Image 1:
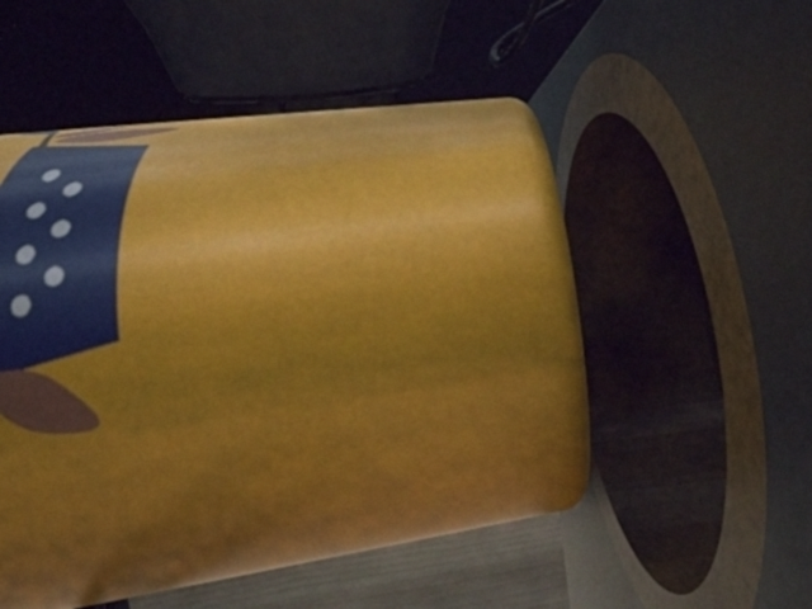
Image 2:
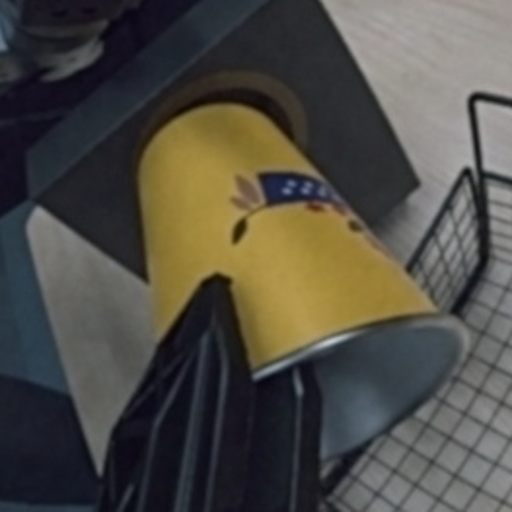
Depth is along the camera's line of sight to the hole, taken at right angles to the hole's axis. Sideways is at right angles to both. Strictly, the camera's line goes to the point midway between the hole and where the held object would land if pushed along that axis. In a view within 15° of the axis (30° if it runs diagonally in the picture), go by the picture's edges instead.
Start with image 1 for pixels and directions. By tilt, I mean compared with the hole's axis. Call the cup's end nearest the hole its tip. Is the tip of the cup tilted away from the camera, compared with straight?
No
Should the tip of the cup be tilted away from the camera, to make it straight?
Yes
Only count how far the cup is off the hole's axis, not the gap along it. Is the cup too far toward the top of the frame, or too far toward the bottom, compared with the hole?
Too far toward the top
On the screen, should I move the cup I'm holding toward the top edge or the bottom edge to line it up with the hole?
bottom
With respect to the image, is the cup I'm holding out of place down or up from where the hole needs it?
up
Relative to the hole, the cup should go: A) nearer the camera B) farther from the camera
A
